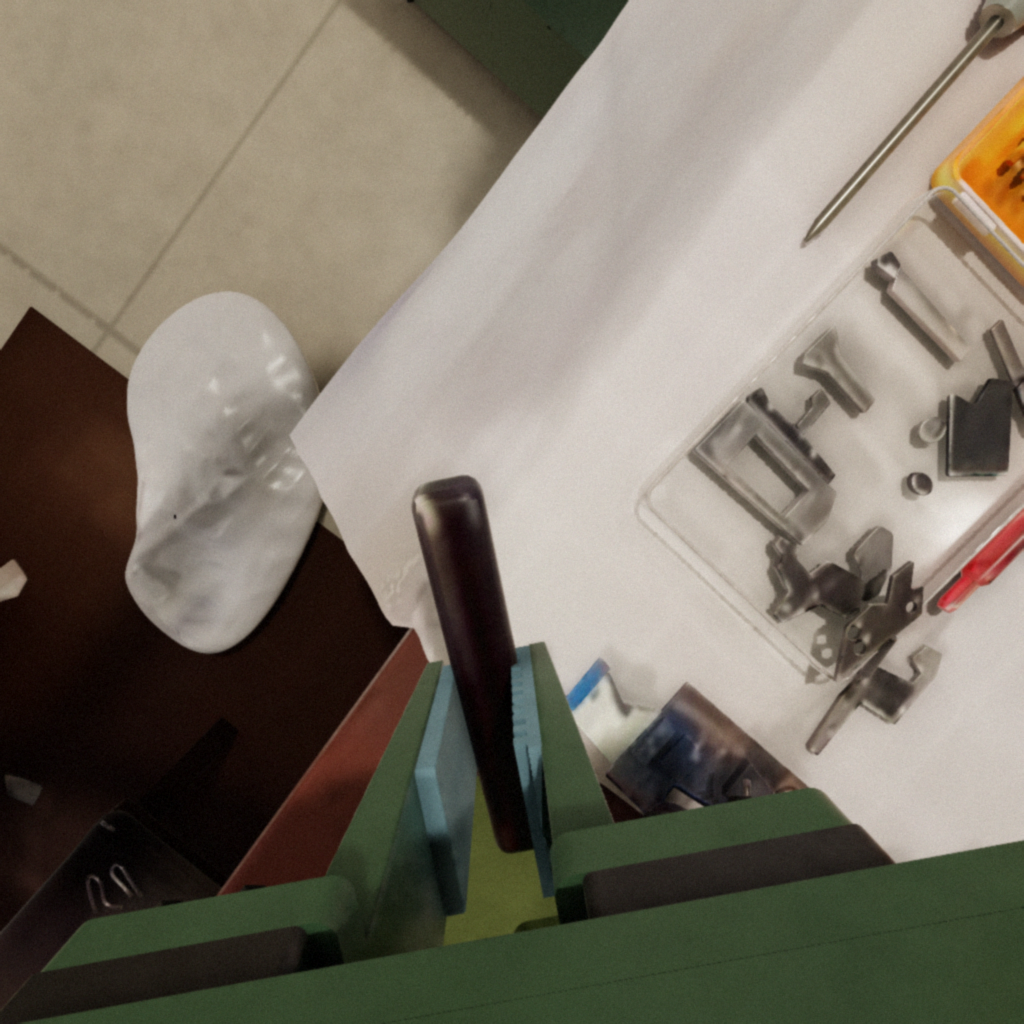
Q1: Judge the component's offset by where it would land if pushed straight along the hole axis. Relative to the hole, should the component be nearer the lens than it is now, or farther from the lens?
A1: Nearer
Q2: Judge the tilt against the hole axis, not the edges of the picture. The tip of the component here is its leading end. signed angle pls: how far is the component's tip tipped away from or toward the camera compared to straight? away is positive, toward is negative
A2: +16°
